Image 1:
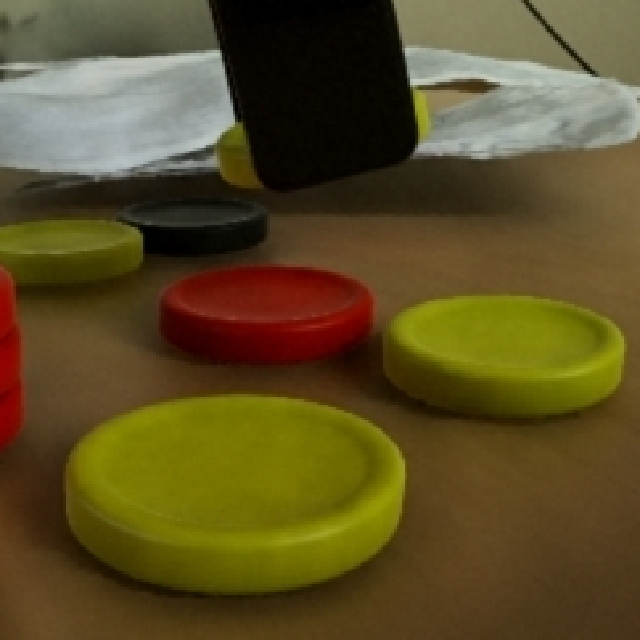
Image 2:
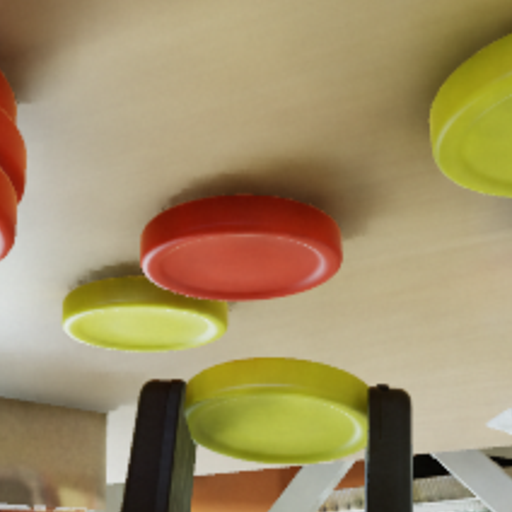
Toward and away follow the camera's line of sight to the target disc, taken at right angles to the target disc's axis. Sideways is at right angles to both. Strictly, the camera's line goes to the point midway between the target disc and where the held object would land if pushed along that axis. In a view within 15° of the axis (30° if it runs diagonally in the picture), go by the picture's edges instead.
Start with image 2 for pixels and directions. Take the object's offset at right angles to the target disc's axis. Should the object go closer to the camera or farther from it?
Closer
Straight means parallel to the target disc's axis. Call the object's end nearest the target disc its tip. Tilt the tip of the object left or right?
Left
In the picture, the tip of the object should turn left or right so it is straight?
left
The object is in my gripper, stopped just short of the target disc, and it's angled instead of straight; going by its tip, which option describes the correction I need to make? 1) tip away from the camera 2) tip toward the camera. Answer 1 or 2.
2
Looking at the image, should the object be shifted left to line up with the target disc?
Yes
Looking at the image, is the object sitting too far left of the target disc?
No
